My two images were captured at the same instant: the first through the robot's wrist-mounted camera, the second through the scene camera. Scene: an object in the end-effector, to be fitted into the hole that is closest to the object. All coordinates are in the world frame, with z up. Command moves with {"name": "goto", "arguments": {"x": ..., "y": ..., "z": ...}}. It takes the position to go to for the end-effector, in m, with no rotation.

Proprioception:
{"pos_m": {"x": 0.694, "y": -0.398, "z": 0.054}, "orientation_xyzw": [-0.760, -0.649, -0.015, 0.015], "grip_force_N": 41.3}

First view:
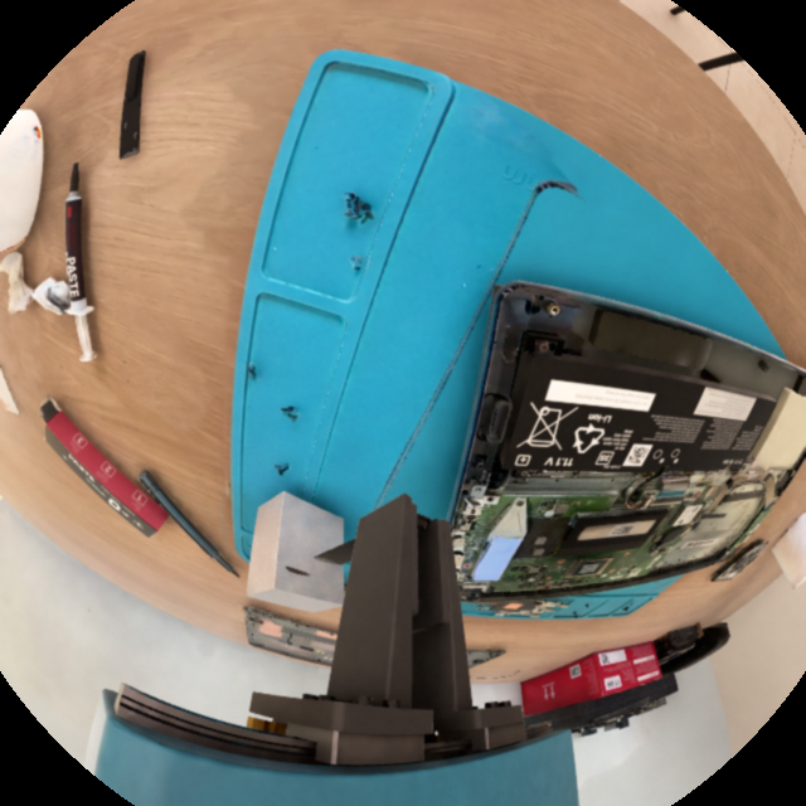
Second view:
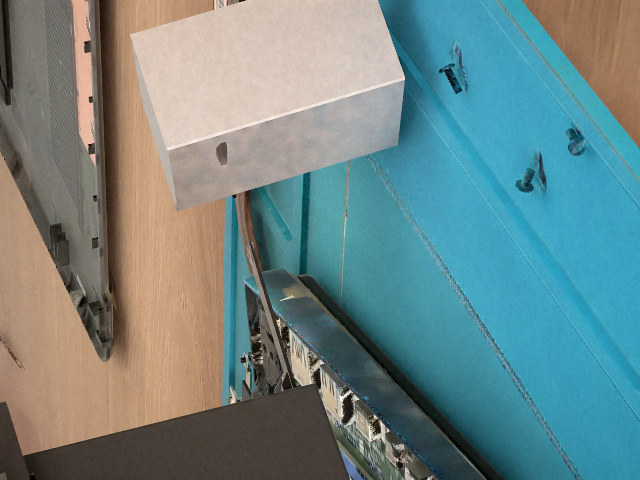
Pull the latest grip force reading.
41.3 N
